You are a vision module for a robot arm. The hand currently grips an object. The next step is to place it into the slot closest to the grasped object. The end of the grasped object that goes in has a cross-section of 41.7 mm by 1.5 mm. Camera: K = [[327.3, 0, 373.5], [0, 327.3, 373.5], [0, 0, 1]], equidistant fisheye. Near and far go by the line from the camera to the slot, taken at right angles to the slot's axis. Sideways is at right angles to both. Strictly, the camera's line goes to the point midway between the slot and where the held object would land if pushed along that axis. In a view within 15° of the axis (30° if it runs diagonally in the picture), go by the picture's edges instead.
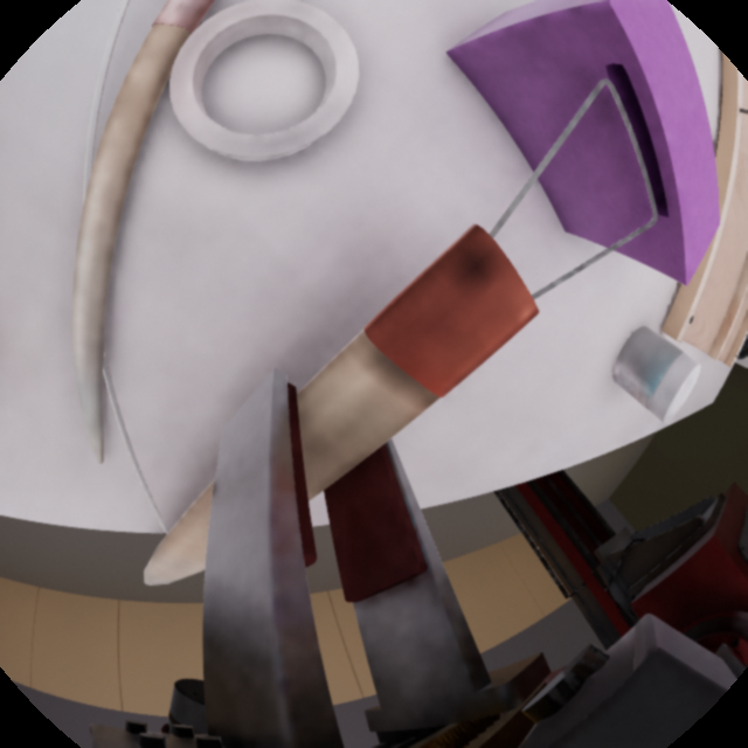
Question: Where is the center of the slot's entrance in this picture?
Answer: (645, 147)
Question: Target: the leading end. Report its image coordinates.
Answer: (640, 153)
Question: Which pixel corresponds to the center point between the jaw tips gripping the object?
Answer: (309, 434)
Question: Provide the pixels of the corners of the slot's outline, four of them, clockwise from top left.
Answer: (602, 64), (622, 63), (669, 218), (654, 213)
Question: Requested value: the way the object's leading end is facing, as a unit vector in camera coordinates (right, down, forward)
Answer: [0.70, -0.64, -0.31]
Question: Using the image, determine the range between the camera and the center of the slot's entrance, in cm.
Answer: 9.5 cm
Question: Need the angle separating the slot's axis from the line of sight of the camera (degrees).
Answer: 43
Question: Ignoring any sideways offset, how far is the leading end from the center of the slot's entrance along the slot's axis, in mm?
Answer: 2.8 mm
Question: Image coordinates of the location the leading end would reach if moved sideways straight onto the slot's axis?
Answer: (641, 153)
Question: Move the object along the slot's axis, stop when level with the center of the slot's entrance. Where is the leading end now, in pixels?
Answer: (644, 147)
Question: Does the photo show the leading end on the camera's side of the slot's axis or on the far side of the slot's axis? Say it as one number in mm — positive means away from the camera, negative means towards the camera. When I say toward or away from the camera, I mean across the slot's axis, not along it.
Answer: 0.3
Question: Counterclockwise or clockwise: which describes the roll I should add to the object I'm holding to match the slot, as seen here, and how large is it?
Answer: Clockwise, 3°.
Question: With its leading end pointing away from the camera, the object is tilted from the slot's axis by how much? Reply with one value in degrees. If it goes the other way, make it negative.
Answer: -3
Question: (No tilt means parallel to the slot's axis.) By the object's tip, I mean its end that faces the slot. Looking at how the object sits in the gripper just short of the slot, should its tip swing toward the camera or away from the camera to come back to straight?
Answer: Its tip should swing 3° away from the camera.
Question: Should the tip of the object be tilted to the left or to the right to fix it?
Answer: The tip should be tilted to the left.
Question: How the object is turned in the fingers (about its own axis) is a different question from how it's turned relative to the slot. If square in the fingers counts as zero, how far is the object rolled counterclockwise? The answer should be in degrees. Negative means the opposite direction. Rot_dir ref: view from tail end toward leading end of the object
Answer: 1
